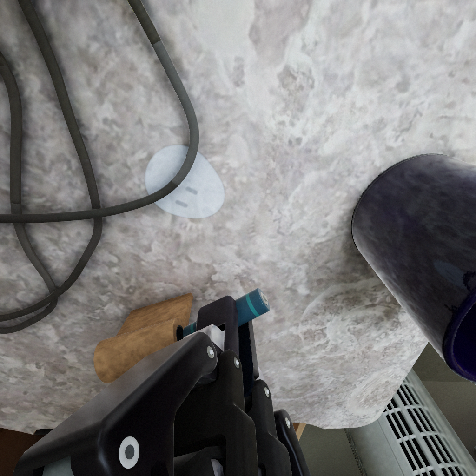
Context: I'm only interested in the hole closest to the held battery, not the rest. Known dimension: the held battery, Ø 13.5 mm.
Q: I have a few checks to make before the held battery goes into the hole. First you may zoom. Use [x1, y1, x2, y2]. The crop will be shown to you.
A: [150, 220, 310, 380]
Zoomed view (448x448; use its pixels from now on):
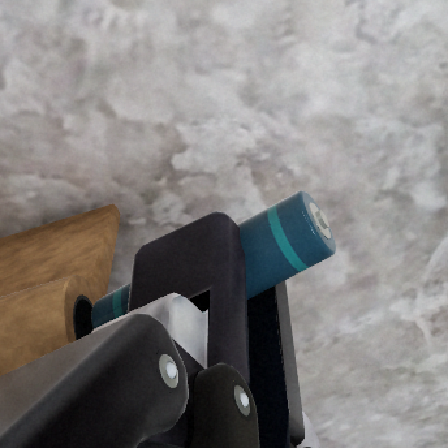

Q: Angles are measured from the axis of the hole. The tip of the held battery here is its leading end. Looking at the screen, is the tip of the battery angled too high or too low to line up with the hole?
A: Too low

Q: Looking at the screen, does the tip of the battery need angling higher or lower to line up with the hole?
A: Higher

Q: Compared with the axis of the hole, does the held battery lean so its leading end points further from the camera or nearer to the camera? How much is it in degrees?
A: further, 10 deg

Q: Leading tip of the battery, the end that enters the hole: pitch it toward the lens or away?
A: Toward the lens

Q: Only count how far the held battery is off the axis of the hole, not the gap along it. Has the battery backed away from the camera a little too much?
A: No

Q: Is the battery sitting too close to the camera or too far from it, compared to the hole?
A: Too close

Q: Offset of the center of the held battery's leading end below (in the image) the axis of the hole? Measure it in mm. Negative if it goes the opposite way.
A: 1

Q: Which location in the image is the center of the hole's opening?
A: [89, 333]

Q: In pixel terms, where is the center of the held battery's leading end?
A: [109, 332]

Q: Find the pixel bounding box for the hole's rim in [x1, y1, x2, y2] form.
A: [74, 298, 103, 369]

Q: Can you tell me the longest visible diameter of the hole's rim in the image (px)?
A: 73 px

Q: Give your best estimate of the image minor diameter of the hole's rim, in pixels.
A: 25 px

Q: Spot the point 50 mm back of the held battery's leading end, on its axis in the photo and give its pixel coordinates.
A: [322, 219]

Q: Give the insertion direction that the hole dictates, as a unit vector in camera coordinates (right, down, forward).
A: [-0.95, 0.30, 0.09]

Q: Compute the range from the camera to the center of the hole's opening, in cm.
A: 18.4 cm

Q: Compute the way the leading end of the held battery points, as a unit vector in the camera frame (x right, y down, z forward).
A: [-0.84, 0.50, 0.20]

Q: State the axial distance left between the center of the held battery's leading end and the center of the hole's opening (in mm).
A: 5 mm

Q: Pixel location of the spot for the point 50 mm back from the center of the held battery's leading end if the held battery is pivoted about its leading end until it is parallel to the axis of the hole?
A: [346, 263]

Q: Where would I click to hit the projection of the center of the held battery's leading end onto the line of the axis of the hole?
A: [112, 327]

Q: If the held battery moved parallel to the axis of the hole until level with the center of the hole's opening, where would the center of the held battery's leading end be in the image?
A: [85, 339]
